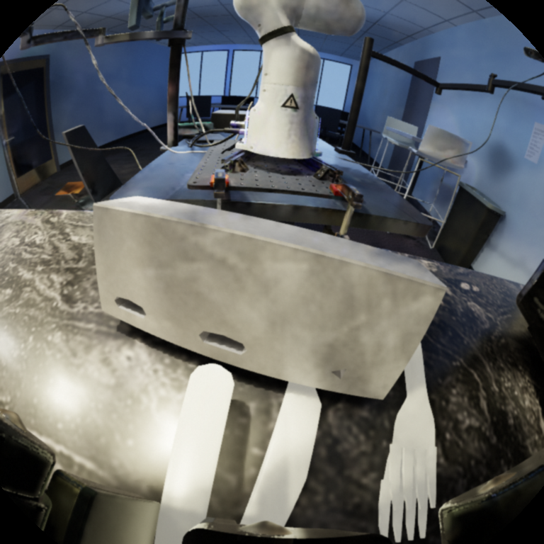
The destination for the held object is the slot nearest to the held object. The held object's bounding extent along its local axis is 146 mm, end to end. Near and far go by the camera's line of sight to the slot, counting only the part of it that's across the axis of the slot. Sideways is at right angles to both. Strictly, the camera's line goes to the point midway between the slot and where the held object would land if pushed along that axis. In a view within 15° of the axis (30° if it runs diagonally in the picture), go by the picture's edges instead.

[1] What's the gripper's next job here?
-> Tilt the held object's back end 15° left and 9° toward the camera, pivoting on its leading end. Move the held object 2 mm left. Then guide it straight in.
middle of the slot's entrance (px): x=222, y=341
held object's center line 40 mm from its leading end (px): x=188, y=499
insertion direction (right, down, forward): [0.20, -0.34, 0.92]
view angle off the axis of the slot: 44°
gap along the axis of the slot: 11 mm
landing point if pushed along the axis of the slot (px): x=227, y=344
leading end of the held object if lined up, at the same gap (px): x=209, y=362
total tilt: 17°
